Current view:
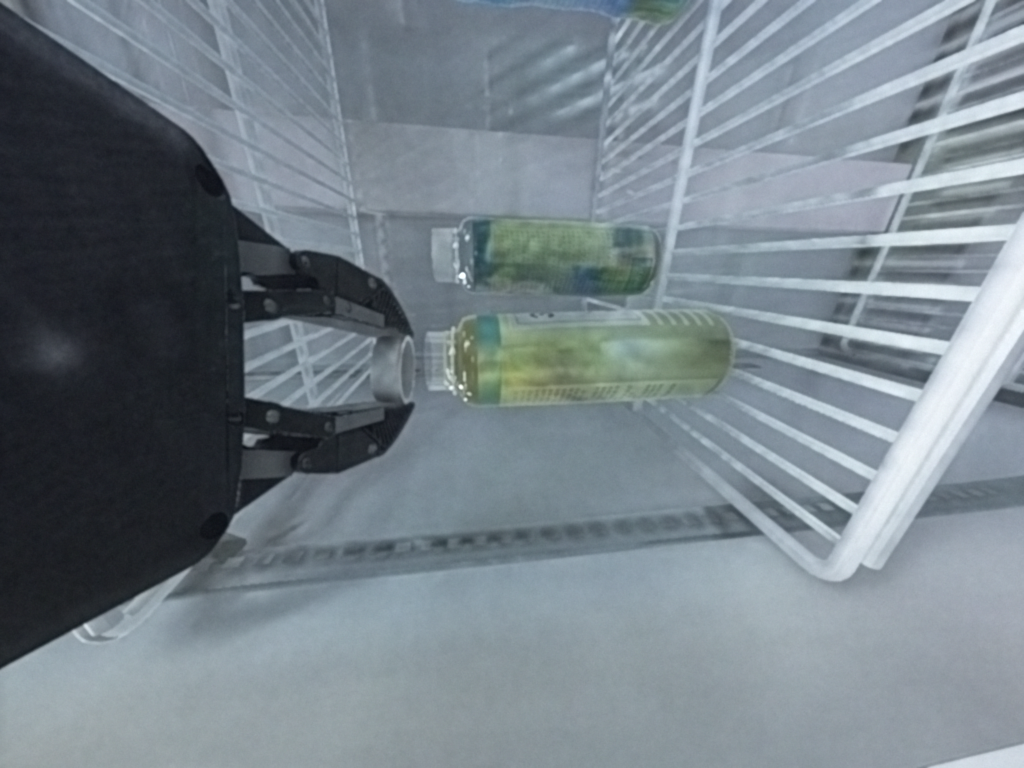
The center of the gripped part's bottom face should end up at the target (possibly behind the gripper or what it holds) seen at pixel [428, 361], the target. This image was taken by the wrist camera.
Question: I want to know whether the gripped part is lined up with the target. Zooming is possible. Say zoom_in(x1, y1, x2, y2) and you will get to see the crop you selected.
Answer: zoom_in(350, 320, 470, 440)
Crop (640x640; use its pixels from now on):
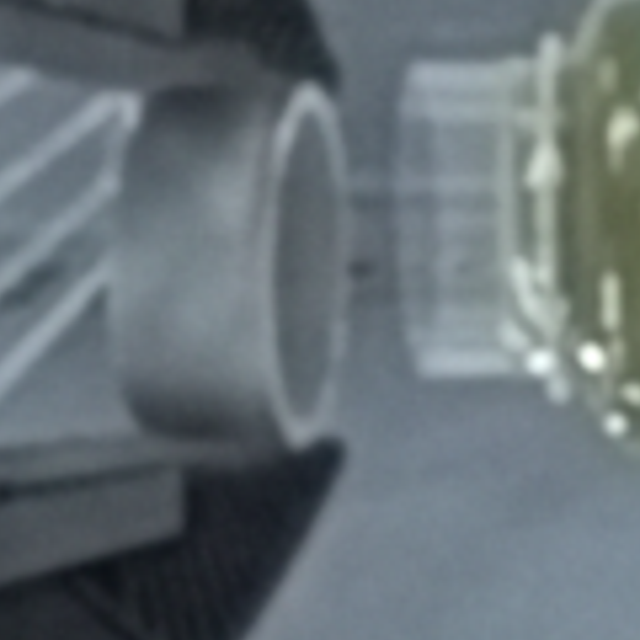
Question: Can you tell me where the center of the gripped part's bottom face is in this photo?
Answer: (310, 267)
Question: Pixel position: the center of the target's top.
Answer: (419, 221)
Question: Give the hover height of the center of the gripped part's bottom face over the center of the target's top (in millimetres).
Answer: 12 mm
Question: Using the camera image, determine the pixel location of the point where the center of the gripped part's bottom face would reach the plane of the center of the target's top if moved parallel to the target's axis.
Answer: (423, 264)
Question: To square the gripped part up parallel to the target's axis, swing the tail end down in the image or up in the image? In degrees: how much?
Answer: down, 3 degrees
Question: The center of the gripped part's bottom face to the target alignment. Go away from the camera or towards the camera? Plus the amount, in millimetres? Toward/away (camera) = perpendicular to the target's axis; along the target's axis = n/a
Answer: Can't tell exactly from this view: probably between 11 mm towards and 6 mm away. I'd look again from closer, or from another side.
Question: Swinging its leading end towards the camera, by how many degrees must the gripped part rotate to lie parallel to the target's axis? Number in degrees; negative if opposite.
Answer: 0
